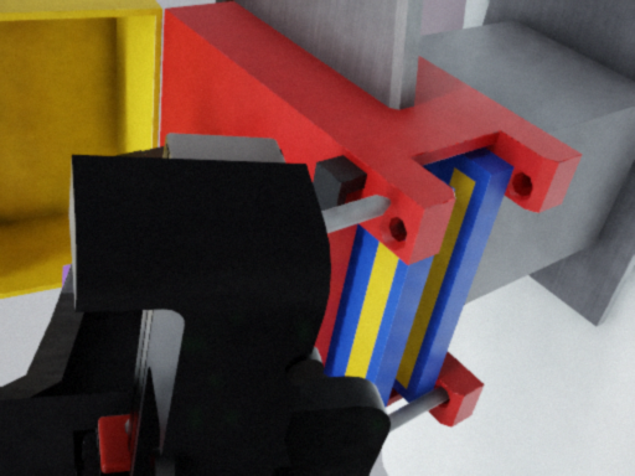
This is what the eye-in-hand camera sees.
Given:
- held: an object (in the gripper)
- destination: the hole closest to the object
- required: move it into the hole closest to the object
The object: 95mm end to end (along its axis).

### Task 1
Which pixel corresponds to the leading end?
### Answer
[388, 201]
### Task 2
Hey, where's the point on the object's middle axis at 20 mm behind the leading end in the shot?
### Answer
[338, 217]
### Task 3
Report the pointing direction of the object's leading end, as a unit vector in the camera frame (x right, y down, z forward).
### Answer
[0.75, -0.25, 0.62]
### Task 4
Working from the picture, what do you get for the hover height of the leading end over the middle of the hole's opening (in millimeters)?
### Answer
1 mm
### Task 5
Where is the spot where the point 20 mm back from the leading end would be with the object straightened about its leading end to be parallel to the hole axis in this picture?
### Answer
[335, 219]
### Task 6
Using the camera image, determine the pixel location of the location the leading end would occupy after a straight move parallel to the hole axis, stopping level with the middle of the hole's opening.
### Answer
[392, 200]
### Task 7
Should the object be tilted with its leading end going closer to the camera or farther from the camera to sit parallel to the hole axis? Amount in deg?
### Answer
closer, 4°
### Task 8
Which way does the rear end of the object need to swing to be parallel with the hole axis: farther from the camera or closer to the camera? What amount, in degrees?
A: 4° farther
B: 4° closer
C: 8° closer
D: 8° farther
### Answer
A
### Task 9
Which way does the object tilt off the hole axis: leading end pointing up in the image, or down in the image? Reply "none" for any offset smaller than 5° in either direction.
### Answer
none
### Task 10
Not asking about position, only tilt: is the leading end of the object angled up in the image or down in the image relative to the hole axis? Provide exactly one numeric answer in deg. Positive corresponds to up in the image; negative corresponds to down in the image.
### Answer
0
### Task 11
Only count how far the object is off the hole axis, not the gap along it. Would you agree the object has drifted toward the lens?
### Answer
Yes
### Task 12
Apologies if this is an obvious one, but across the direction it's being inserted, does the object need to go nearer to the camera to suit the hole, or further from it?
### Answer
further
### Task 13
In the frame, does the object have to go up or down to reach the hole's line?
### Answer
It has to go down in the frame.
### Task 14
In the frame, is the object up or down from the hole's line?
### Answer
It's up from the line in the frame.
